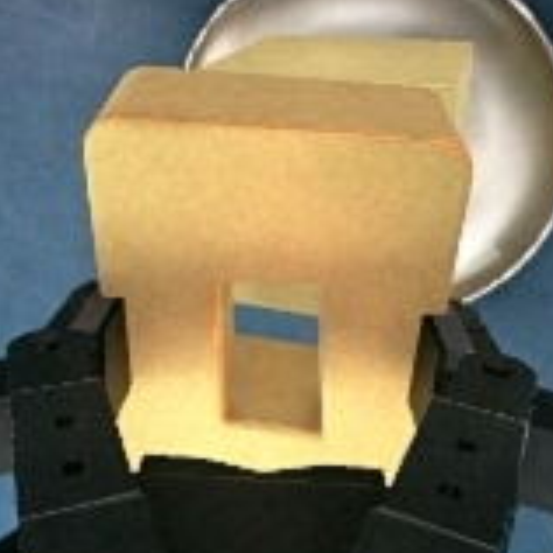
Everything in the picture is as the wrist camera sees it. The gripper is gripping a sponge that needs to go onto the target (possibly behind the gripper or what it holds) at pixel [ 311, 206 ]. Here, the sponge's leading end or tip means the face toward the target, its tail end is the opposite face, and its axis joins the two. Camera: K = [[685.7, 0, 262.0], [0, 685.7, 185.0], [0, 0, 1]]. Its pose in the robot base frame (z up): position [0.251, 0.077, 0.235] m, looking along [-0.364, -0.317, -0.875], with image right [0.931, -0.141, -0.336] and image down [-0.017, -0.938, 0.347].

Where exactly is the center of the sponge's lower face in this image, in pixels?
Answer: (273, 275)
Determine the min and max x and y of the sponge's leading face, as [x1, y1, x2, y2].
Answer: [120, 63, 448, 434]
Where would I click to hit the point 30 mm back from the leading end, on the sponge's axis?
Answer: (268, 363)
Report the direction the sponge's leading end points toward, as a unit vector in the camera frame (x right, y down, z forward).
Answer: [0.05, -0.48, 0.88]
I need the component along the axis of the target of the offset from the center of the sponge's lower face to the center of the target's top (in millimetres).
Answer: 26.7 mm
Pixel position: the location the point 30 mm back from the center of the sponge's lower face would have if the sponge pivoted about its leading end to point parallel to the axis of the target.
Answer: (226, 343)
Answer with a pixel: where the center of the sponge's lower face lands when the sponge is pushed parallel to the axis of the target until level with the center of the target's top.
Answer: (304, 230)
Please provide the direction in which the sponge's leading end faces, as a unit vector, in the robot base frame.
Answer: [-0.27, 0.16, -0.95]
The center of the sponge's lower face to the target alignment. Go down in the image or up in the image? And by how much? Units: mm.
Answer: Up, 7.7 mm
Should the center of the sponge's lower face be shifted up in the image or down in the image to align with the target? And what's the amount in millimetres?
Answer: Up, 7.7 mm
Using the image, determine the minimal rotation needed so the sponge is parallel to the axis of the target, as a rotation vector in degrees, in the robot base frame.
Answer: [-9, -15, 0]
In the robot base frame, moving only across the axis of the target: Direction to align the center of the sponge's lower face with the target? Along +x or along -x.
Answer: +x
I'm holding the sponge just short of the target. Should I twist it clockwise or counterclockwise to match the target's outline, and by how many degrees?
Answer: Counterclockwise, 4 degrees.
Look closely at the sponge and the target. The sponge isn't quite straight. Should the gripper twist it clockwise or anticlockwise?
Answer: anticlockwise
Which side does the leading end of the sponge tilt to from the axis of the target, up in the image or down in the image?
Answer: Up
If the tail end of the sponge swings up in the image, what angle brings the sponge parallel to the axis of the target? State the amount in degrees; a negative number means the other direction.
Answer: 7
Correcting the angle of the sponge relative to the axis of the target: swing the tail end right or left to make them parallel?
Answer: Left
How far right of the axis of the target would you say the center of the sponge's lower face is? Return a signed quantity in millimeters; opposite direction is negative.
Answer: -1.8
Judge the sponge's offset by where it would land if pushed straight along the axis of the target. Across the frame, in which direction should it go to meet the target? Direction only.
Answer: right
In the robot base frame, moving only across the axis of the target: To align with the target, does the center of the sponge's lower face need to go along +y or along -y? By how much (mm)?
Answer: +y, 7.3 mm
